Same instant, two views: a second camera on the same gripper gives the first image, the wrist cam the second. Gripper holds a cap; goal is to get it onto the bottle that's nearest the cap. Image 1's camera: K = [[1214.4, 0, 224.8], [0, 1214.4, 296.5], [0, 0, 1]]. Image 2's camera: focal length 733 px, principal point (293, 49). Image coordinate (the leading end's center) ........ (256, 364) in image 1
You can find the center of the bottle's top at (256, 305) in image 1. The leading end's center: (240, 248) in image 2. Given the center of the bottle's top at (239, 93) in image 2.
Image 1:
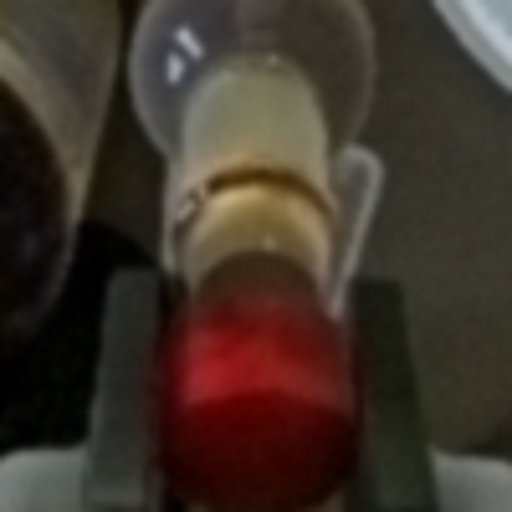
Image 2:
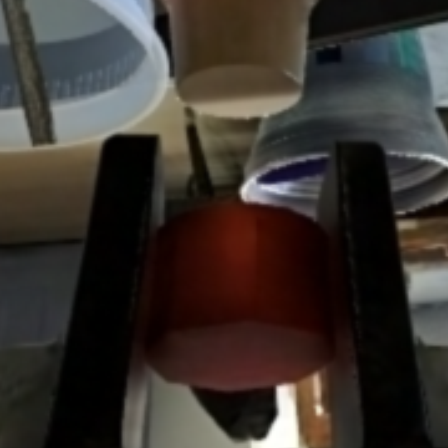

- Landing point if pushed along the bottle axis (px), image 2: (241, 107)
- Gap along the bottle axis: 0.0209 m
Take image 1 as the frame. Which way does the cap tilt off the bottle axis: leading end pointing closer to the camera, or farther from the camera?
Closer
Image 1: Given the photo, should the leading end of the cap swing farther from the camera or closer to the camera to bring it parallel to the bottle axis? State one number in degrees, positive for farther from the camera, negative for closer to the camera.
13.5
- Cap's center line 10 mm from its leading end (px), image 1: (257, 428)
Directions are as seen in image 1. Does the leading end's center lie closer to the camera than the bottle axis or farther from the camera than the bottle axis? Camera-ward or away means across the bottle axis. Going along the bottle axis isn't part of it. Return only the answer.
Closer
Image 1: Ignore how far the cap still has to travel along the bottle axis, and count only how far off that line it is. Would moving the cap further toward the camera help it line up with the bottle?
No
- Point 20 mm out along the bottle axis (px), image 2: (238, 233)
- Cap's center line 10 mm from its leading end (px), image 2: (239, 321)
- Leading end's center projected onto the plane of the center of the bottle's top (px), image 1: (254, 276)
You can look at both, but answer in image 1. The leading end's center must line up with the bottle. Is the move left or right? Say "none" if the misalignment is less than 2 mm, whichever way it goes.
none
